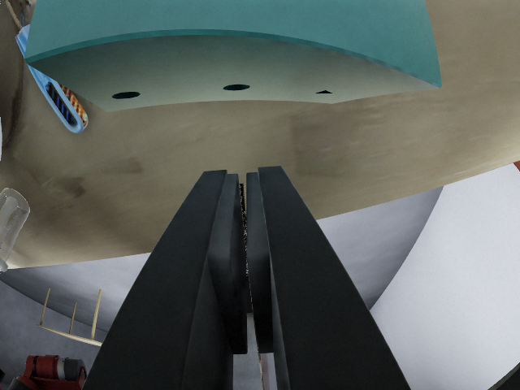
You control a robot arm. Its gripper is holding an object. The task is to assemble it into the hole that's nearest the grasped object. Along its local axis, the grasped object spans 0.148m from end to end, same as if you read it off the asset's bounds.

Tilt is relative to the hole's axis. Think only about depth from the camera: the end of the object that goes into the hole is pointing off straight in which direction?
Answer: Toward the camera
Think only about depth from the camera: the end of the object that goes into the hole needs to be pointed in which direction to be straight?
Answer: Away from the camera
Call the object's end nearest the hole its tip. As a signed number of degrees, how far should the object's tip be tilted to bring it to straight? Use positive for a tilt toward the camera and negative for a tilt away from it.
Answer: -5°
